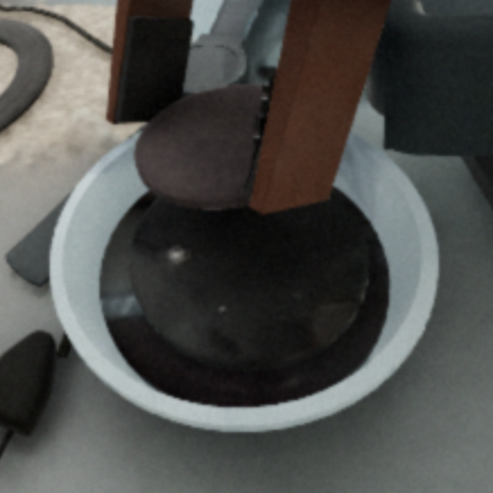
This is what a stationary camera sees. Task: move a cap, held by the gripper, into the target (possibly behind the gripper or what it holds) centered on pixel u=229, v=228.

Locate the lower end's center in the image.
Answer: (226, 146)
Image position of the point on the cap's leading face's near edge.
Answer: (237, 210)
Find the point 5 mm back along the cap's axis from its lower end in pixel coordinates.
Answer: (223, 133)
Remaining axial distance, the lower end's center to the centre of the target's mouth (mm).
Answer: 14 mm
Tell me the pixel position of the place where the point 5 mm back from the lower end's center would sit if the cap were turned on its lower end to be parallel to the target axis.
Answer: (224, 134)
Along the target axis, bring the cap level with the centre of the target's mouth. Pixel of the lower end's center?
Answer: (231, 177)
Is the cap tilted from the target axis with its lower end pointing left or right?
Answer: Right
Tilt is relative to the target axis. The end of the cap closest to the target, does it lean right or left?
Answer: It leans right.
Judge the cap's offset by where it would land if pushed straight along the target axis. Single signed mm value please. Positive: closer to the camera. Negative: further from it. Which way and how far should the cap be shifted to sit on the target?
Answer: 20
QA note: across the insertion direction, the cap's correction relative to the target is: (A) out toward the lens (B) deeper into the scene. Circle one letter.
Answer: A
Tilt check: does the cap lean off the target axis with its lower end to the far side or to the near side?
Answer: Near side
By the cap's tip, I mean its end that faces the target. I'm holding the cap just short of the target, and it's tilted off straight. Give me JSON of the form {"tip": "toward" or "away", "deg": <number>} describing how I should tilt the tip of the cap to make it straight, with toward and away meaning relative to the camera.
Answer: {"tip": "away", "deg": 7}
